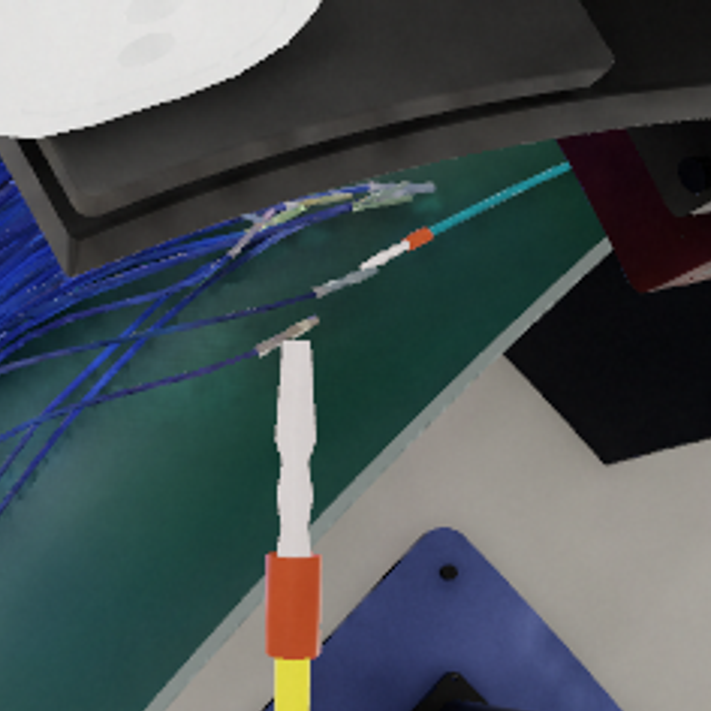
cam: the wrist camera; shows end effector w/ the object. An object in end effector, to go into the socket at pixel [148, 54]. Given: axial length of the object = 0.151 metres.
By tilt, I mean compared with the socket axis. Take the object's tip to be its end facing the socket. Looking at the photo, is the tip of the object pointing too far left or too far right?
It's pointing too far right.
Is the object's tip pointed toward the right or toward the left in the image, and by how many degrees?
Toward the right, 26°
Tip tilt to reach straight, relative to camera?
5° away from the camera.
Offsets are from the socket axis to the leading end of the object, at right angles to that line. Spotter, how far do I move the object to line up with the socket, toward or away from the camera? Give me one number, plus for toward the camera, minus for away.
+7 mm
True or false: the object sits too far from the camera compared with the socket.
True
